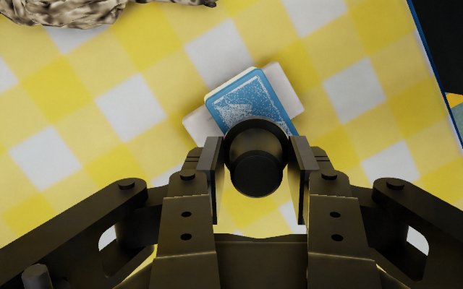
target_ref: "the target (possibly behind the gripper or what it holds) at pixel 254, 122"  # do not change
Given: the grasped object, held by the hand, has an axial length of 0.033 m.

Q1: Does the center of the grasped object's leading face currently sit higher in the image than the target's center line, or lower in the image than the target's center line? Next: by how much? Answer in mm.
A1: Lower, 10.7 mm
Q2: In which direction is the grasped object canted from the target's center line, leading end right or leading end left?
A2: Right
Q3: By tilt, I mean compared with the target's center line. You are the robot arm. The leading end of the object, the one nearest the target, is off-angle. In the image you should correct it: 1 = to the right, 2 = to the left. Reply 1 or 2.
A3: 2
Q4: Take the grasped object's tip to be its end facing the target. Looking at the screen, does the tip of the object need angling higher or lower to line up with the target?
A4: Lower
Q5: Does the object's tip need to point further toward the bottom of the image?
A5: Yes
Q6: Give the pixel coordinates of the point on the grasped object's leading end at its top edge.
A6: [256, 114]
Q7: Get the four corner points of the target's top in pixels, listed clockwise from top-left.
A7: [202, 101], [260, 65], [303, 141], [249, 175]
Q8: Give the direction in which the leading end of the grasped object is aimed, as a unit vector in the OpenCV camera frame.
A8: [0.05, -0.33, 0.94]
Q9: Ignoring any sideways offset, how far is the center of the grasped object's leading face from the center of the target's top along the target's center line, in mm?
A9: Unclear from nearly end-on: probably 0 to 15 mm. A side view would help.
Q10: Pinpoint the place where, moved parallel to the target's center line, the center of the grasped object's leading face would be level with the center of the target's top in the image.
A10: [253, 144]
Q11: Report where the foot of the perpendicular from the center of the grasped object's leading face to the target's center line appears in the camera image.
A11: [256, 124]
